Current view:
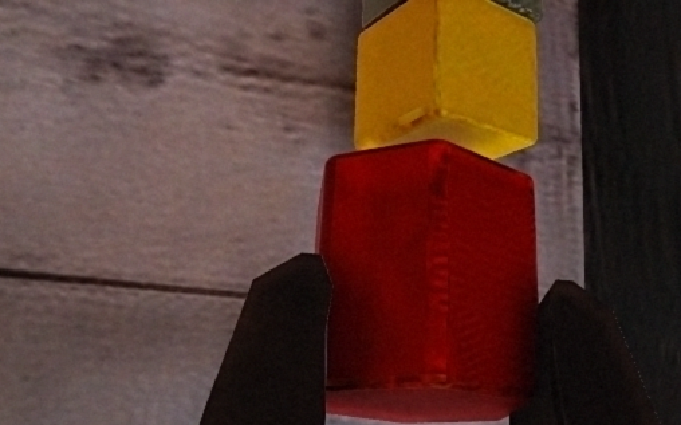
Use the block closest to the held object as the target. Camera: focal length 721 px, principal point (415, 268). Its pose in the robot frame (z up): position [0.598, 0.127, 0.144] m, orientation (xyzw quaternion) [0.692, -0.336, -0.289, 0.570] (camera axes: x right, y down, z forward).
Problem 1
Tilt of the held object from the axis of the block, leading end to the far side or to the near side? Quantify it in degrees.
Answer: far side, 9.2°
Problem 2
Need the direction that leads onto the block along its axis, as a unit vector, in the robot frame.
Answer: [0.00, 0.00, -1.00]
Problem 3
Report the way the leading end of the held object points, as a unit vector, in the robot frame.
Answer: [-0.12, -0.10, -0.99]
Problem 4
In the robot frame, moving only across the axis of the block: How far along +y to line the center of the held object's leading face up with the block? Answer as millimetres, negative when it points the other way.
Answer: -14.6
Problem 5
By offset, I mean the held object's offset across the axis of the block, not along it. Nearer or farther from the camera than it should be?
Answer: nearer
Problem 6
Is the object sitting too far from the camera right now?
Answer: No
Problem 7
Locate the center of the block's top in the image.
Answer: (443, 149)
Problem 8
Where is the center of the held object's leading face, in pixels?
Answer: (422, 191)
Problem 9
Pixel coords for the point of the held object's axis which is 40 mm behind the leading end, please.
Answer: (417, 403)
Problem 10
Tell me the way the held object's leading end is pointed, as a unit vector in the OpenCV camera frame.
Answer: [0.02, -0.94, 0.34]
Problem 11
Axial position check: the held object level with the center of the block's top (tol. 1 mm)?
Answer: no
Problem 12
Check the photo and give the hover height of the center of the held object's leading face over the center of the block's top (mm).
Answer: 15.0 mm
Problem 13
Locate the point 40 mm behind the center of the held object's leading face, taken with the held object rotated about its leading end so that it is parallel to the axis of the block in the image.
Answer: (418, 406)
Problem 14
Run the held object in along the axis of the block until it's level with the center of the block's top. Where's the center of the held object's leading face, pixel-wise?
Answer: (423, 116)
